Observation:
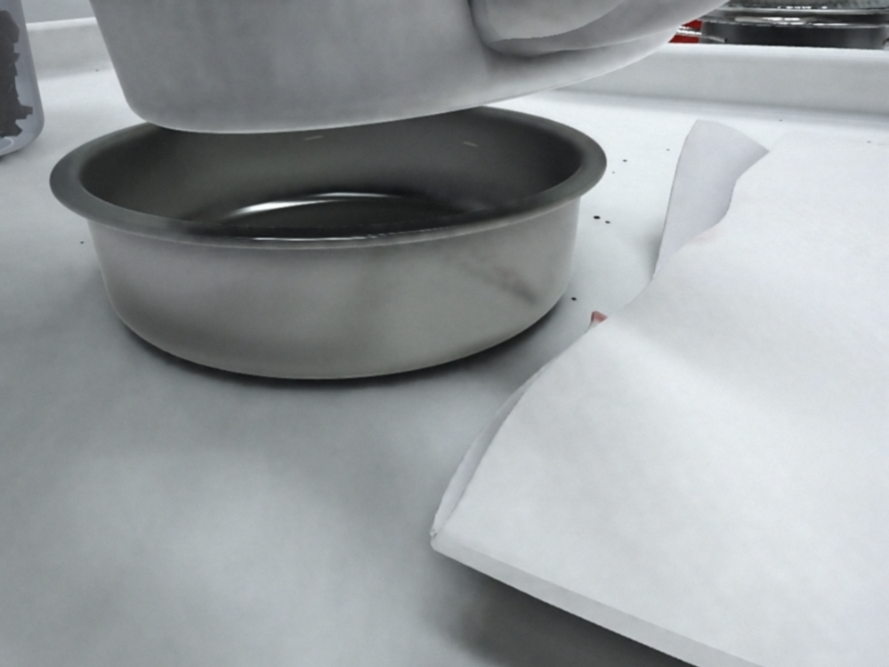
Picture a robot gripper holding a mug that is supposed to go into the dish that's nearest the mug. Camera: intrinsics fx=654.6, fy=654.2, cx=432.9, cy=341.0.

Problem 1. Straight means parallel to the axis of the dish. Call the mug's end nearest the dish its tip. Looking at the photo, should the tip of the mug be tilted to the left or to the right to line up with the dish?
To the left.
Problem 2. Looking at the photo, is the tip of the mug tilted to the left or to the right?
To the right.
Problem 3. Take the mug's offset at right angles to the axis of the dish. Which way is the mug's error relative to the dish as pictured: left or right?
Right
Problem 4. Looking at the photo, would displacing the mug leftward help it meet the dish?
Yes
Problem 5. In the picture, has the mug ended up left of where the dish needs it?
No
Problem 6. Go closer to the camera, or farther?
Farther.
